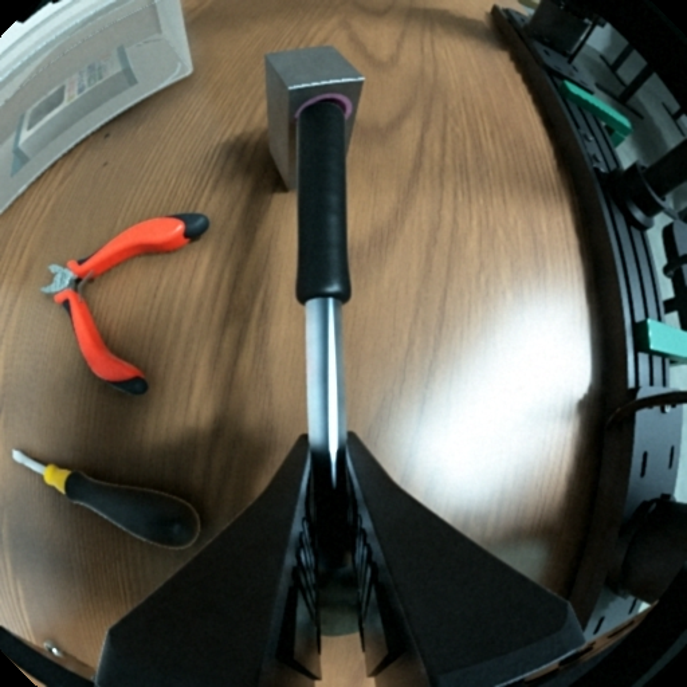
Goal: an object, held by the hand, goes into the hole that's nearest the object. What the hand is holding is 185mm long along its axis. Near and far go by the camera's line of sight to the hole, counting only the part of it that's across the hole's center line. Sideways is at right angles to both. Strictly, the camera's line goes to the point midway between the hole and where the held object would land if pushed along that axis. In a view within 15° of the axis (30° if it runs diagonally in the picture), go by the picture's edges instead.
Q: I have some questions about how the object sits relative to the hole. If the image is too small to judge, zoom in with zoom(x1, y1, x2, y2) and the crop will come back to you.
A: zoom(250, 50, 440, 240)
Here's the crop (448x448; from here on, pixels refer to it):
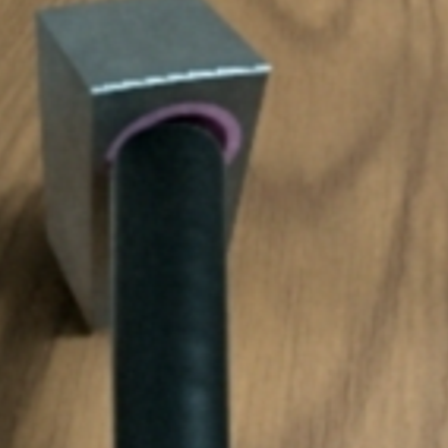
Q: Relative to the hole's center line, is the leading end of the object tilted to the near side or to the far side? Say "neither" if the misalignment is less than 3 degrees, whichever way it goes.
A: far side
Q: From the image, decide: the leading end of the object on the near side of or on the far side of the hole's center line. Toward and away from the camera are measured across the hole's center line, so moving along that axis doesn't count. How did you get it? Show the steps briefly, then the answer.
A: Leading end at (169, 149), hole at (174, 152)
Gap along the axis ≈ 3.4 mm
Pushed straight in, it lands at (162, 138)
Its miss has a component of 17.7 px to the near side
Scale that way ≈ 3.8 px/mm
Offset = 17.7 / 3.8 = 4.7 mm
Final answer: near side
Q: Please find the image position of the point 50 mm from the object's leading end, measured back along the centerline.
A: (169, 366)
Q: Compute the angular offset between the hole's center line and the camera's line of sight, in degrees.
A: 44 degrees
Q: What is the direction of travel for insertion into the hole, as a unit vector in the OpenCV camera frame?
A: [-0.40, -0.91, 0.13]
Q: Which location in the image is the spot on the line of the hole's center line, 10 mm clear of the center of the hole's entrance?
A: (195, 183)
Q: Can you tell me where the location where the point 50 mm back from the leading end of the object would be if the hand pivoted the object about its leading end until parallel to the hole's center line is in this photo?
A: (298, 350)
